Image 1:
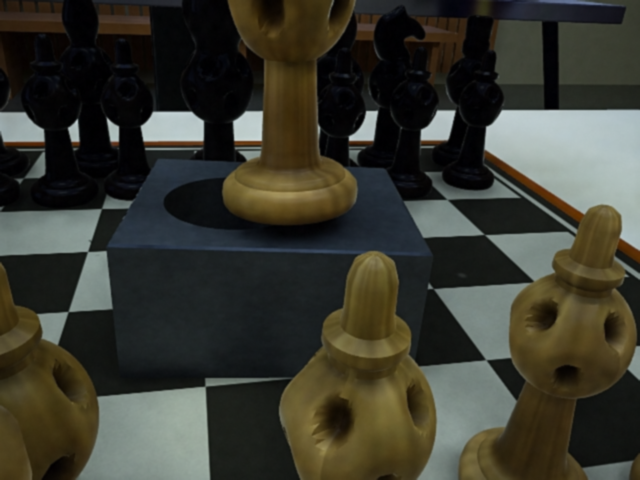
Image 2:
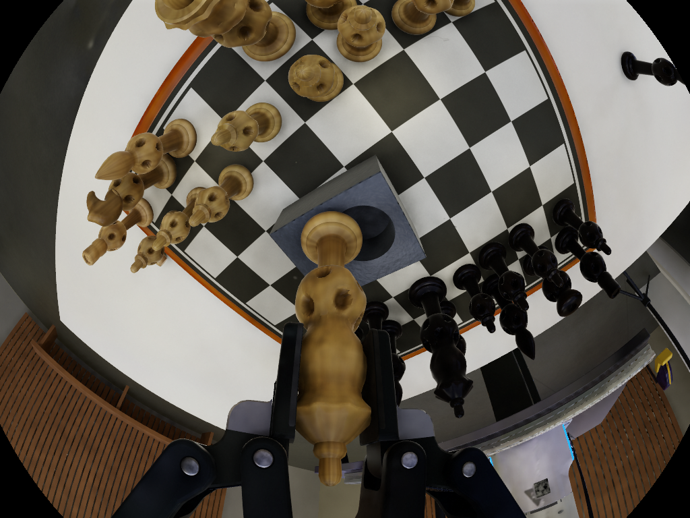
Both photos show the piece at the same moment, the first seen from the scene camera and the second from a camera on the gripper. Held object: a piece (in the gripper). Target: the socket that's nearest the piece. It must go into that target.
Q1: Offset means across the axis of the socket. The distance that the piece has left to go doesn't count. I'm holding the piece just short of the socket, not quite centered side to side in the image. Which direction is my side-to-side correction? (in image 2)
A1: Rightward.
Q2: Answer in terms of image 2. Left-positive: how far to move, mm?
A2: -18.3 mm
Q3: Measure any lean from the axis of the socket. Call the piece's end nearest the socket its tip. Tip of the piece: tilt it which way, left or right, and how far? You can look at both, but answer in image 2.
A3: 4° to the right
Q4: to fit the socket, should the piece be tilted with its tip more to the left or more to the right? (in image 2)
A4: right
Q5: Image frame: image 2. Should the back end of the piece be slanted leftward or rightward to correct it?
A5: It should be slanted leftward.
